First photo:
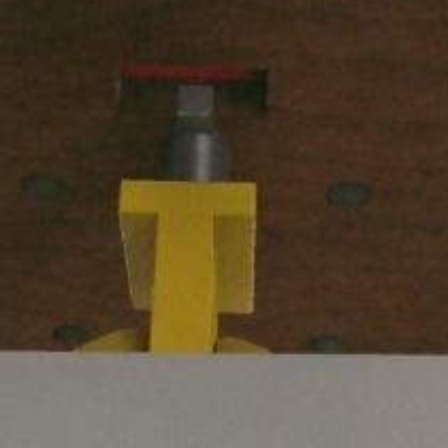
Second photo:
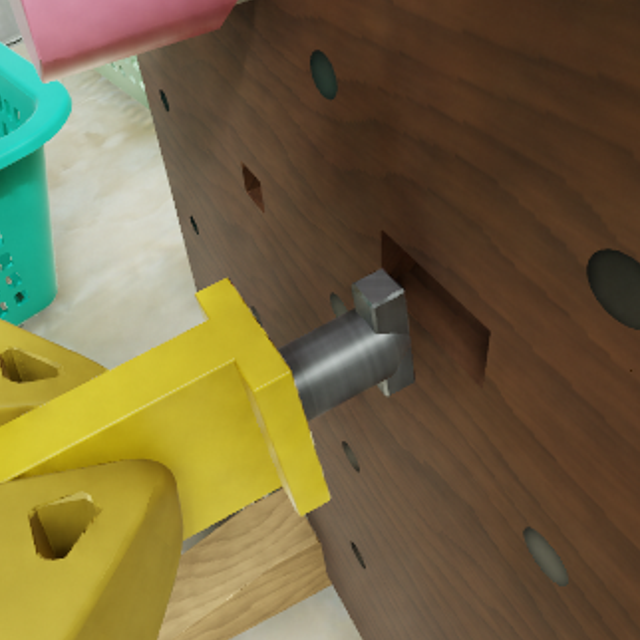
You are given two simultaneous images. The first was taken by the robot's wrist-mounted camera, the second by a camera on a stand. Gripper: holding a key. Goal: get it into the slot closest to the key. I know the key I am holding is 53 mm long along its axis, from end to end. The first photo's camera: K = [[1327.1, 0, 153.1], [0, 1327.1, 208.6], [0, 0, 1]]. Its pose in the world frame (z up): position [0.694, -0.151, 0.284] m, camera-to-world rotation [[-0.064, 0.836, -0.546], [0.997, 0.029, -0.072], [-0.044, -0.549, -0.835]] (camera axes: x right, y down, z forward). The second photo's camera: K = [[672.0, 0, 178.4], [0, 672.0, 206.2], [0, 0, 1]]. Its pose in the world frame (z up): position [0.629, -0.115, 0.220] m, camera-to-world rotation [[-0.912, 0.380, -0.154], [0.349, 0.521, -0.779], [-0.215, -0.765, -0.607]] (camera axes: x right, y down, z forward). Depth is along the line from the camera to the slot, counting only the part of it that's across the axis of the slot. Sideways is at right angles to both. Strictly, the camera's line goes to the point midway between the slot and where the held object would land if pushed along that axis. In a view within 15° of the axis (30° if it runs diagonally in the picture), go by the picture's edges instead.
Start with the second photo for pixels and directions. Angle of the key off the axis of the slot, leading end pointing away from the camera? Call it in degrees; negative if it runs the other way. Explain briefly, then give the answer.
If it were straight, the key would be seen about 68° from end-on
It's seen about 72° from end-on
Its back end leans 72 - 68 = 4° further from the camera, so its leading end points nearer to the camera
Answer: -4
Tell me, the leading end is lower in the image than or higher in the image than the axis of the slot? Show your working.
Leading end at (400, 326), slot at (429, 304)
Gap along the axis ≈ 4.3 mm
Pushed straight in, it lands at (434, 311)
Its miss has a component of 8.5 px toward the bottom of the picture
Scale that way ≈ 9.53 px/mm
Offset = 8.5 / 9.53 = 0.9 mm
Answer: lower
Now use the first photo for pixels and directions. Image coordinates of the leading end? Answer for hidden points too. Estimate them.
(196, 122)
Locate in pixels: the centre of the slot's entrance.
(191, 91)
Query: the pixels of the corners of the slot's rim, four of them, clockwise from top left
(112, 65), (269, 69), (267, 117), (117, 113)
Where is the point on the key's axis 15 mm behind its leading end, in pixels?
(191, 236)
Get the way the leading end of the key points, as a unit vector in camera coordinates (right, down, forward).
[0.06, -0.87, 0.48]
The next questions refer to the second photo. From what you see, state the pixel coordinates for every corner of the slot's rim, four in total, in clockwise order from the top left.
(381, 228), (492, 332), (484, 389), (382, 282)
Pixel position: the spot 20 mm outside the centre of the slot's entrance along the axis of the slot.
(267, 377)
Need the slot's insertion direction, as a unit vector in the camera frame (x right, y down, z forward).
[0.92, -0.36, 0.17]
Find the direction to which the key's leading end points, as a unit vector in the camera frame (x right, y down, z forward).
[0.89, -0.44, 0.11]
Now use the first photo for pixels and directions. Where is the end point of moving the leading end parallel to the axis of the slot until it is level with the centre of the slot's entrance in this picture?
(198, 94)
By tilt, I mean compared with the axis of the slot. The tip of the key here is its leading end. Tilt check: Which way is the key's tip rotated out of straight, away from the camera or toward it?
The tip is rotated 5° toward the camera.
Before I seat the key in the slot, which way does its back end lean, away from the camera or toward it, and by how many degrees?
Away from the camera, by 5 degrees.
